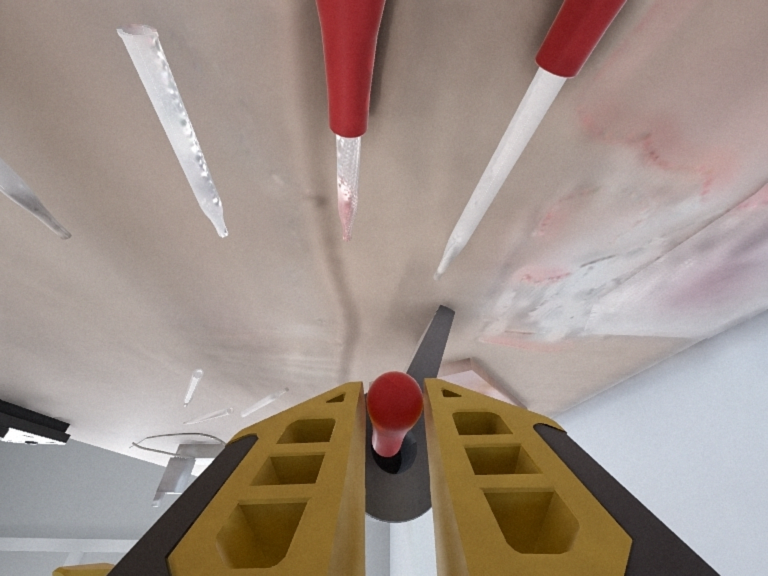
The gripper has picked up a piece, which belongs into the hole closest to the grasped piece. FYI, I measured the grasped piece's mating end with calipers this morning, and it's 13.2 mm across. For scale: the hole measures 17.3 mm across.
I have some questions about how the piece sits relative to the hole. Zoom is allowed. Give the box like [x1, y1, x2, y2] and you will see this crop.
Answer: [350, 340, 500, 490]
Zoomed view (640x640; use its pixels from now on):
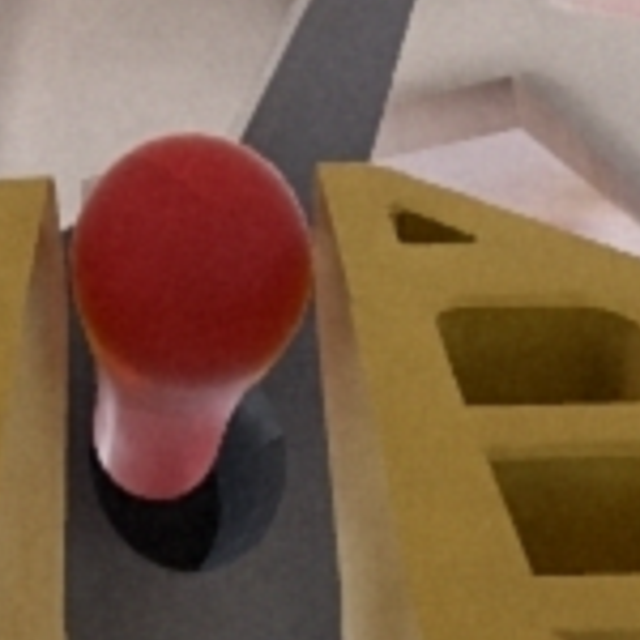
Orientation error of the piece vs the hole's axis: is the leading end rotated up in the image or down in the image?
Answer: Down
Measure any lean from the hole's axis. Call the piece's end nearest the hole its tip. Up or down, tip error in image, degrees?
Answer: Down 7.2°
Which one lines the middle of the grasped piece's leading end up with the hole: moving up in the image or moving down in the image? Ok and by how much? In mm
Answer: Down, 0.7 mm
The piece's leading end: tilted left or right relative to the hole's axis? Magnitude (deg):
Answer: Right, 7.1 degrees
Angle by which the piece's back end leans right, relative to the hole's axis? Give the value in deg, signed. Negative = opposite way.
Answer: -7.1
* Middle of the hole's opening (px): [189, 453]
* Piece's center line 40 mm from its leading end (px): [201, 207]
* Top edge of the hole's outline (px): [186, 346]
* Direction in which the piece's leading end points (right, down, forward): [-0.06, 0.71, 0.70]
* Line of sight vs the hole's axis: 15.7 degrees
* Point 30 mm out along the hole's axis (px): [283, 372]
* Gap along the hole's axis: 5.0 mm
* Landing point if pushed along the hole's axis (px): [145, 443]
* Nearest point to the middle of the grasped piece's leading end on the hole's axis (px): [202, 442]
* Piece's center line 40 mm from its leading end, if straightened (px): [288, 295]
